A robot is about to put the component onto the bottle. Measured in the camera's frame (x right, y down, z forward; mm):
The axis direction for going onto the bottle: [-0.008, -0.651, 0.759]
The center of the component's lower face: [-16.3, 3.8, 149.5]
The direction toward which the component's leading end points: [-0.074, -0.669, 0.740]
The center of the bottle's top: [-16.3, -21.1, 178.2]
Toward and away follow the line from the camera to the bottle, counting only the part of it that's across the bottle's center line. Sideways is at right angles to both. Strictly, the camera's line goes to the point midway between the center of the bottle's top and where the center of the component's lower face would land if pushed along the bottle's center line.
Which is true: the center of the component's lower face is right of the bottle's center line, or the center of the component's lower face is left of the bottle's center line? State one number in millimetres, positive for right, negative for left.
-0.3
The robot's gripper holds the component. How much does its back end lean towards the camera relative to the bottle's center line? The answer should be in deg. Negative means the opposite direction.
-0.9
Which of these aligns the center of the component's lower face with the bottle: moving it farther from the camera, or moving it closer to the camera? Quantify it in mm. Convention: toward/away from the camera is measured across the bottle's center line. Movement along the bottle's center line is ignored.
Closer, 0.2 mm
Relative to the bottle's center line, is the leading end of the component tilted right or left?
Left
